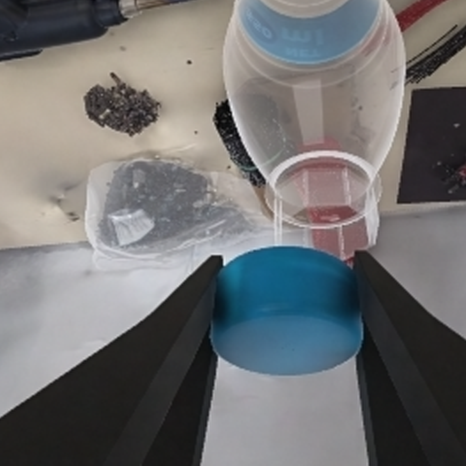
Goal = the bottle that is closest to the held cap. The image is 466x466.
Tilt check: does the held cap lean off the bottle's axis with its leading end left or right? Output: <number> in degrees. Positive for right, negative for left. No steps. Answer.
0

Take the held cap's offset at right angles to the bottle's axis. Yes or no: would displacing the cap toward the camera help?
Yes

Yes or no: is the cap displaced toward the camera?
No

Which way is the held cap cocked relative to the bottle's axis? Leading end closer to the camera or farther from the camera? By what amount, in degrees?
2° farther

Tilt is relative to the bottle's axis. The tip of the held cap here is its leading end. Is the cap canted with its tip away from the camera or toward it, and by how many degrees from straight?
Tip away from the camera, 2°

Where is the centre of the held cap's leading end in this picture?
(286, 285)

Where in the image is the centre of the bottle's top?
(325, 234)

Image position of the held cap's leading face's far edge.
(289, 318)

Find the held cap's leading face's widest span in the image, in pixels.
141

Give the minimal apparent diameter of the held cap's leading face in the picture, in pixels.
74

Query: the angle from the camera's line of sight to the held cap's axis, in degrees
61

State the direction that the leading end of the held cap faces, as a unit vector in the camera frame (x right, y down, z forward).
[0.00, -0.66, 0.75]

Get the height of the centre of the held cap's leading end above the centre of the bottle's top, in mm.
12.1

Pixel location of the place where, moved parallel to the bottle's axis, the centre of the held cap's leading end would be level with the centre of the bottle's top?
(286, 240)
